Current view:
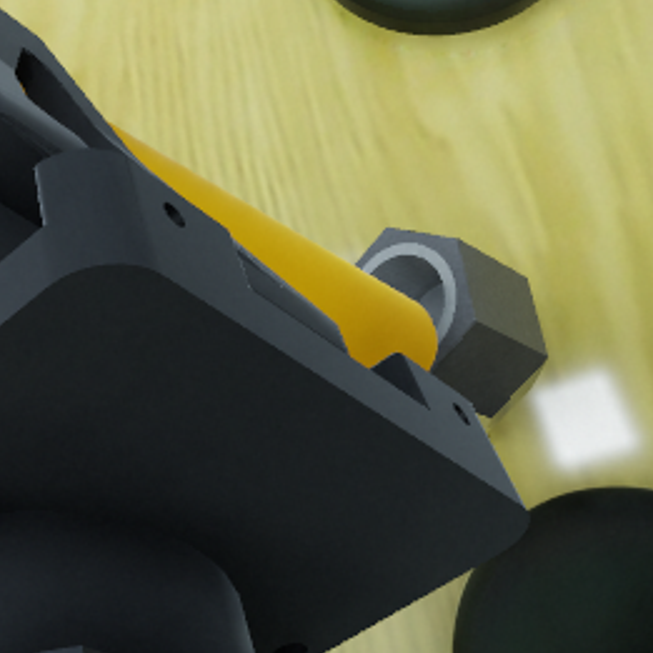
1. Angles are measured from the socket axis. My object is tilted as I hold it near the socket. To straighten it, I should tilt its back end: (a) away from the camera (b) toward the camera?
a

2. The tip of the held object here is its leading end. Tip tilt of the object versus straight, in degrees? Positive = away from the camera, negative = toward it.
+7°

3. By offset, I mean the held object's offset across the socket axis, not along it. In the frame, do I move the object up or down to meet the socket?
up

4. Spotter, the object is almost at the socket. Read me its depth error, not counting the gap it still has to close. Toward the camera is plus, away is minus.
+16.6 mm

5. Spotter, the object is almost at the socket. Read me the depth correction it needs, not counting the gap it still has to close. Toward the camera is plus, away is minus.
-16.6 mm
